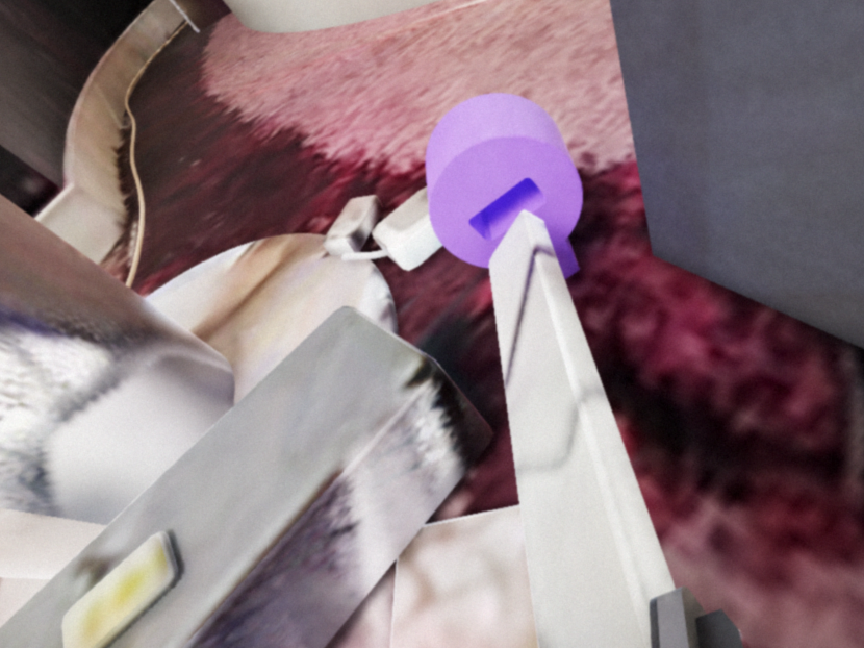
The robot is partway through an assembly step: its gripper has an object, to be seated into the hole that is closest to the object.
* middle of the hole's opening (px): [507, 211]
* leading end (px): [515, 240]
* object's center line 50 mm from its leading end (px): [527, 293]
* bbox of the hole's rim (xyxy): [466, 175, 549, 242]
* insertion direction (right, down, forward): [-0.17, -0.78, 0.60]
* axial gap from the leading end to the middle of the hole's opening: 20 mm
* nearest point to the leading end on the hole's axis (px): [513, 233]
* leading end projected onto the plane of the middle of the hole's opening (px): [509, 218]
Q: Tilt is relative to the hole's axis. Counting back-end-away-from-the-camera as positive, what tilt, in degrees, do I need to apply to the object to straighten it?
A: 12 degrees
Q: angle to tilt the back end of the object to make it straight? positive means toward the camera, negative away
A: -12°
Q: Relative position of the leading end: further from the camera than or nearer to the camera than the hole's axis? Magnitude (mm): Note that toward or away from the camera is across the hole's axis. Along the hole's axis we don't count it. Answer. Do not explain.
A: further, 5 mm
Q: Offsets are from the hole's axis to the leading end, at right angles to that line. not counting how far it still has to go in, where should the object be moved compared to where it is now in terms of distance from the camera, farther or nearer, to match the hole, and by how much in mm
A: nearer, 5 mm
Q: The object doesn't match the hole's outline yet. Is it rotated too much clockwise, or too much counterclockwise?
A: It's rotated too much counterclockwise.
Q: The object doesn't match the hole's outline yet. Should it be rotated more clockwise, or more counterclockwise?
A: It should be rotated more clockwise.
